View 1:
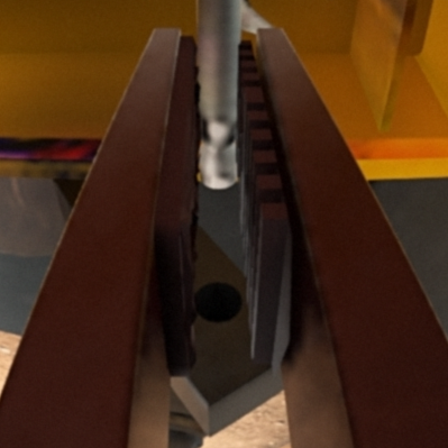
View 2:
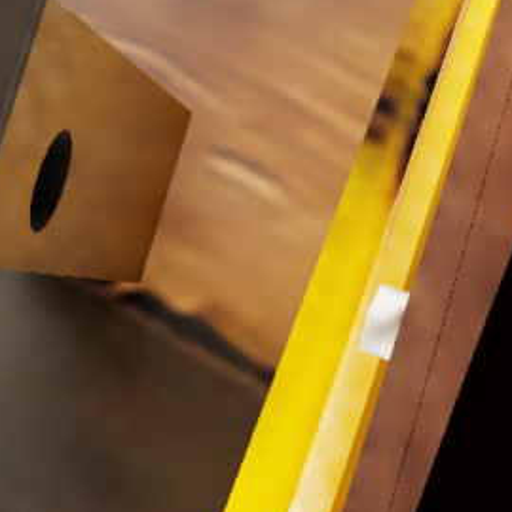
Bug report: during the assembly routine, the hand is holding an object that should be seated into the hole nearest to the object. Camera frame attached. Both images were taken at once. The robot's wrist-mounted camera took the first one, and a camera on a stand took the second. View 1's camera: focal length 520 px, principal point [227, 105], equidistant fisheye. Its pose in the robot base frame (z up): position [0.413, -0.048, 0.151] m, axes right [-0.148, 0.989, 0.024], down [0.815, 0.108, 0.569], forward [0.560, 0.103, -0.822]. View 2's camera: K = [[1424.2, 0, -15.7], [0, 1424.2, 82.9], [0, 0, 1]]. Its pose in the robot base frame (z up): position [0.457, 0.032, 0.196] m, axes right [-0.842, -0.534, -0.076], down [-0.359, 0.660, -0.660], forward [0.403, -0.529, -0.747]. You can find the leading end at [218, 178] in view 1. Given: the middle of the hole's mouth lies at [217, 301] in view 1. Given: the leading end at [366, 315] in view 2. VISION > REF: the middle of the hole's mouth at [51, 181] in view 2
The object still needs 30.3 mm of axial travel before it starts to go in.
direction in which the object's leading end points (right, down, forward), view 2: [-0.91, -0.31, 0.28]
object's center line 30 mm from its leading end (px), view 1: [219, 11]
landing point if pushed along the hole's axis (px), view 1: [218, 282]
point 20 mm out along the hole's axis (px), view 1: [217, 239]
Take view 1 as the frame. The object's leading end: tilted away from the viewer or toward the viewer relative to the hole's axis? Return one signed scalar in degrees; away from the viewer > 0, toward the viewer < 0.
-3.4
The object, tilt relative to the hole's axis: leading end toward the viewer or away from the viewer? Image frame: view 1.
toward
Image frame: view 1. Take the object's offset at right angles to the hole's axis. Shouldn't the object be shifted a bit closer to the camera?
Yes
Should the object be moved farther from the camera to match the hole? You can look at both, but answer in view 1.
No
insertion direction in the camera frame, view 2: [-0.91, -0.27, 0.33]
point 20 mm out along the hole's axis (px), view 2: [259, 246]
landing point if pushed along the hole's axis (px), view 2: [52, 213]
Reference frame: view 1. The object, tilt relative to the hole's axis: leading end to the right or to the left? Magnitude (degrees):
right, 0.1 deg
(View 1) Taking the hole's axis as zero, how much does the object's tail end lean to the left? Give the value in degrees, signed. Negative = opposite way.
0.1
